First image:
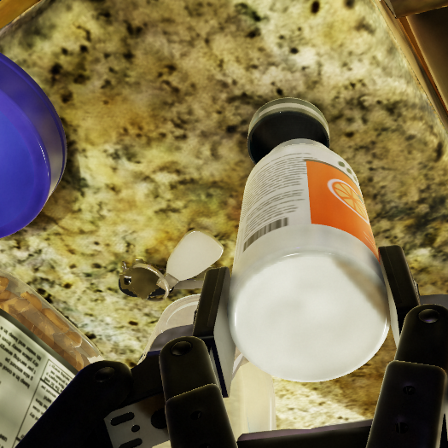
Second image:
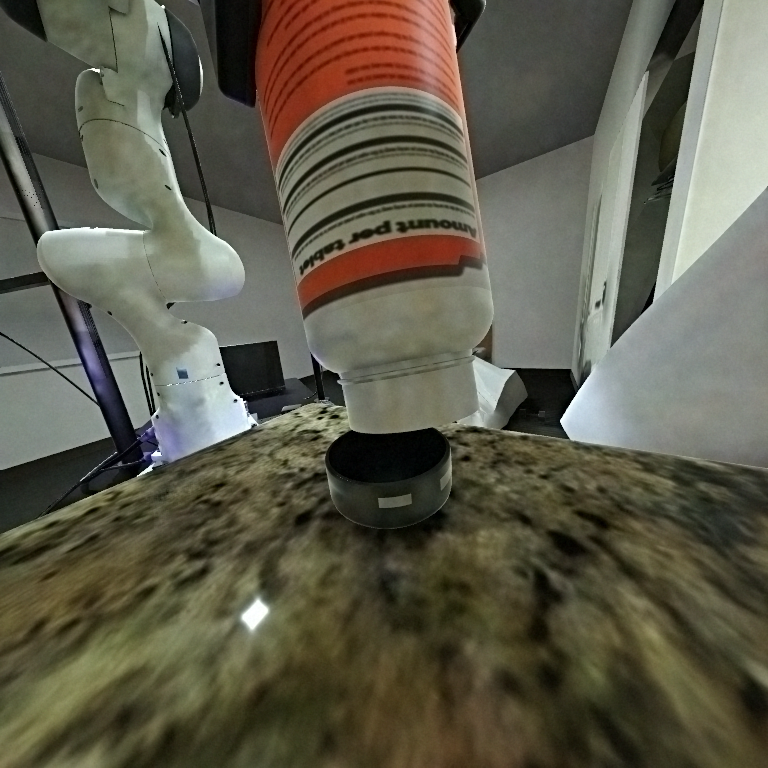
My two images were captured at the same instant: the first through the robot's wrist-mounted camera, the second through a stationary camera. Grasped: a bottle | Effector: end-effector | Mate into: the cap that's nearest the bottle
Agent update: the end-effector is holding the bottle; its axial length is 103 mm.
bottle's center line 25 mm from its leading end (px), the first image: (302,199)

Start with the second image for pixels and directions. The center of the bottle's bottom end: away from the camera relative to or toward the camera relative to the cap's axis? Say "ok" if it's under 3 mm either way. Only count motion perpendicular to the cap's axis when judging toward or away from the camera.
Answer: toward
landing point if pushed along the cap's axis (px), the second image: (415,450)
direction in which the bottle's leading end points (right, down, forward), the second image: [0.18, 0.98, 0.06]
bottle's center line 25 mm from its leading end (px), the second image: (397,328)
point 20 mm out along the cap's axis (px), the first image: (288,171)
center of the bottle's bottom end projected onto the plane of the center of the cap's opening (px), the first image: (300,160)

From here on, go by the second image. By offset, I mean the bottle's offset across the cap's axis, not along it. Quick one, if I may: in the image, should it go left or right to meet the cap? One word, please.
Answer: left

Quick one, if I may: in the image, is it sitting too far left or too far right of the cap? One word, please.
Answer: right
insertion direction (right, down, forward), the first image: [0.02, -0.55, 0.84]

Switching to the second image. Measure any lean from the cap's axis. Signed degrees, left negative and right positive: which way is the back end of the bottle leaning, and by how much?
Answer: -5°

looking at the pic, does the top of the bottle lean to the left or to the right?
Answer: left
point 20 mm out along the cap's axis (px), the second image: (380,386)
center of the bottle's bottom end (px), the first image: (300,174)
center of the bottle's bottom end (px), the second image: (412,413)

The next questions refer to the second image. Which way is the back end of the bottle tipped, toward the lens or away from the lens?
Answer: Away from the lens

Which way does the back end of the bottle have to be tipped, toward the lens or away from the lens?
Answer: Toward the lens
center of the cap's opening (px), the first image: (288,146)
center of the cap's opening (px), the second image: (386,445)

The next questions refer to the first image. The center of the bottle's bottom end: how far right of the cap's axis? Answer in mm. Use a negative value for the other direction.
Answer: 5.8

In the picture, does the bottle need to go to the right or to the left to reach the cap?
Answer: It needs to go to the left.
